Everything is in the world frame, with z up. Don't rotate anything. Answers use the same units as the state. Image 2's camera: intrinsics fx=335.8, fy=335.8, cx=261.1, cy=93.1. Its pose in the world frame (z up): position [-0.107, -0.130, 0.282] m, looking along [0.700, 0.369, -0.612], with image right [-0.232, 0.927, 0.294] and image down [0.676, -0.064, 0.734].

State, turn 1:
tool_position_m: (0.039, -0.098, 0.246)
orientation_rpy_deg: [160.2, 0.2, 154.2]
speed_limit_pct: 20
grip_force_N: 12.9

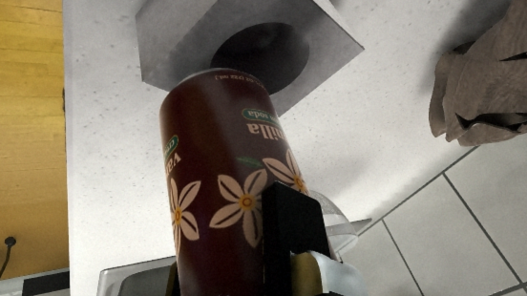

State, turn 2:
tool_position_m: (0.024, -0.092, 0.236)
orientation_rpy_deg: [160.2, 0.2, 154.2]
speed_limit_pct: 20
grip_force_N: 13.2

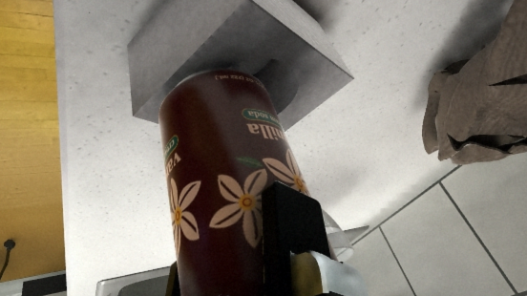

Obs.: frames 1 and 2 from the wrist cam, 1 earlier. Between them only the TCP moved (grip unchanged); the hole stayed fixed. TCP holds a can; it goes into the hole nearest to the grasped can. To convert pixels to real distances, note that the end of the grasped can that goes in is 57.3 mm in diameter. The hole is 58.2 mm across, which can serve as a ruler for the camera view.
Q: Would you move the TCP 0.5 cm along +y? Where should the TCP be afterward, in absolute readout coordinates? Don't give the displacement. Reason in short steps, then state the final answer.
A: Now at (0.024, -0.092, 0.236)
Move by (0.000, 0.005, 0.000)
x: 0.024 + 0.000 = 0.024
y: -0.092 + 0.005 = -0.087
z: 0.236 + 0.000 = 0.236
Answer: (0.024, -0.087, 0.236)

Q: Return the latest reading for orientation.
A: [160.2, 0.2, 154.2]

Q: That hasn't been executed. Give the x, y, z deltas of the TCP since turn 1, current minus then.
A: (-0.015, 0.006, -0.010)

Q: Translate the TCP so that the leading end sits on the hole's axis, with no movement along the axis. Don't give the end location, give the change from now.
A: (0.002, 0.023, 0.000)
